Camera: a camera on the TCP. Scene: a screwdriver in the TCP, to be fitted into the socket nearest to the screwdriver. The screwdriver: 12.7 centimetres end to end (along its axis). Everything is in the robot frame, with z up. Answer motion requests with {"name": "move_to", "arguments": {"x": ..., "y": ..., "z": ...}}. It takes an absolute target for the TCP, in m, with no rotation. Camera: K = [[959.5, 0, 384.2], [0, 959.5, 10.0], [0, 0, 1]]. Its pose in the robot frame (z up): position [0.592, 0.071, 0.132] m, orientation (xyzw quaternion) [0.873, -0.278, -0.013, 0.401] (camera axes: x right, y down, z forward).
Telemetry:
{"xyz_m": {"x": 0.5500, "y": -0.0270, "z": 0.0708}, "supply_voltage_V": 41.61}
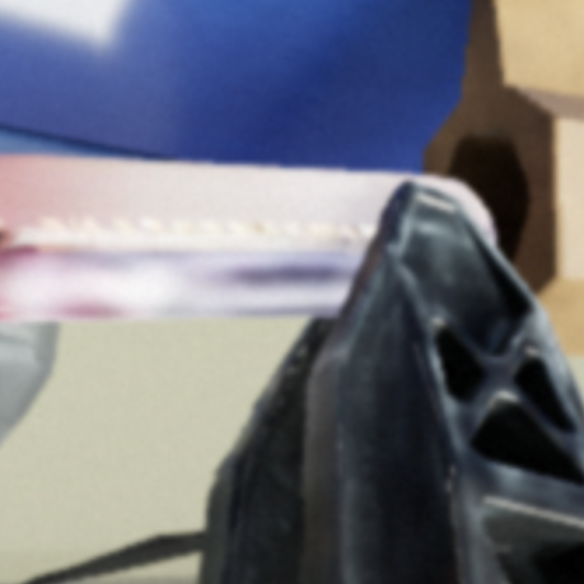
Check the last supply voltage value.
41.61 V
